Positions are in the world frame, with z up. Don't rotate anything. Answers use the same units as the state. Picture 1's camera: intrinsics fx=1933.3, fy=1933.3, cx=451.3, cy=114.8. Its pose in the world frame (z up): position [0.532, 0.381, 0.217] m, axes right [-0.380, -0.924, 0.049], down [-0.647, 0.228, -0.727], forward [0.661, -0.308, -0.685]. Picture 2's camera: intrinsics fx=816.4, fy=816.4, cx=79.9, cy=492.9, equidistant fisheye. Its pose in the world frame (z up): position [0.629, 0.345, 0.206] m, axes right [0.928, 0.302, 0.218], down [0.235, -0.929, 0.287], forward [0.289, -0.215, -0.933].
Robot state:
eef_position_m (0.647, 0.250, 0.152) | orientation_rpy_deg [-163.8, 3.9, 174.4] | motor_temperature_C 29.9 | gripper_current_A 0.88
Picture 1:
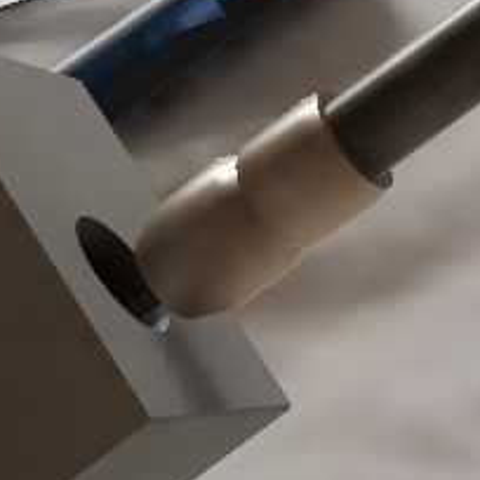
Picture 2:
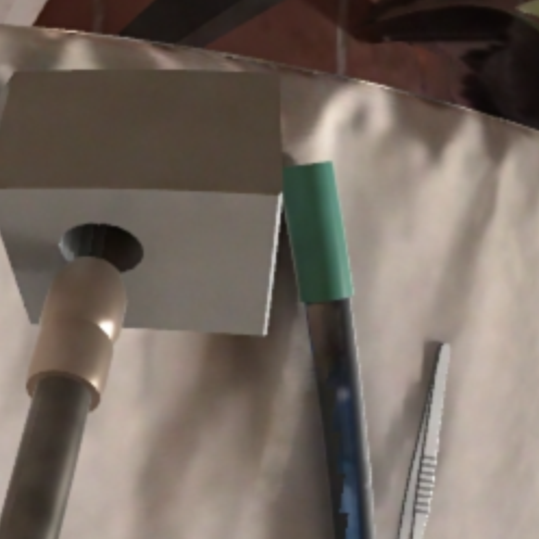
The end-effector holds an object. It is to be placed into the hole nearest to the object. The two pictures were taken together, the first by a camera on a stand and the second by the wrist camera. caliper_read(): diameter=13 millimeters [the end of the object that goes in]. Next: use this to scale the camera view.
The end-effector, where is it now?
(0.647, 0.250, 0.152)
